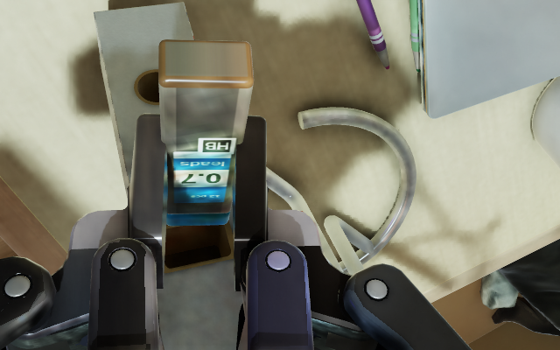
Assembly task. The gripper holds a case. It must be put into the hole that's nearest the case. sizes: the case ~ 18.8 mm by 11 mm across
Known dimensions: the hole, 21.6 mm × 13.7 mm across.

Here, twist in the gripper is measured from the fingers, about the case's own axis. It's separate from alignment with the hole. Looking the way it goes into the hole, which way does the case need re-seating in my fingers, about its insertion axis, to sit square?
Clockwise
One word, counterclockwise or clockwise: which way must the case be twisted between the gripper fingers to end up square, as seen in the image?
clockwise
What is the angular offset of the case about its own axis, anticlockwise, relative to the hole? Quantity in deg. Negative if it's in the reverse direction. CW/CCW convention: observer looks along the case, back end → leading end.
-11
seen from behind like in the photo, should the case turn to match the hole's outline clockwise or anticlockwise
anticlockwise
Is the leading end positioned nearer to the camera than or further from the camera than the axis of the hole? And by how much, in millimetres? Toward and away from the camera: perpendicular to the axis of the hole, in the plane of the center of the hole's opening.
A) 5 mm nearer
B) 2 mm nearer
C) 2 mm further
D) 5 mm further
C
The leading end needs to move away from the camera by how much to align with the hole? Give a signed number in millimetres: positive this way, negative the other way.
-2
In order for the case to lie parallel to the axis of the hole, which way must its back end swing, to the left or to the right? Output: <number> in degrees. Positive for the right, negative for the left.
0
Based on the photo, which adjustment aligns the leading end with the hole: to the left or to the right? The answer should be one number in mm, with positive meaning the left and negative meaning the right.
0
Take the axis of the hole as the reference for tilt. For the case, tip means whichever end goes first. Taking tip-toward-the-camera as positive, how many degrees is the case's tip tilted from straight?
-2 degrees
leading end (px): (196, 210)
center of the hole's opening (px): (194, 242)
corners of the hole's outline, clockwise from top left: (157, 230), (222, 217), (232, 255), (166, 269)
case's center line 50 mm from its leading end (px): (202, 121)
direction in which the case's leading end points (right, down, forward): [-0.14, 0.46, 0.88]
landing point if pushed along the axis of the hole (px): (194, 238)
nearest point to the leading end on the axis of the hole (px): (197, 215)
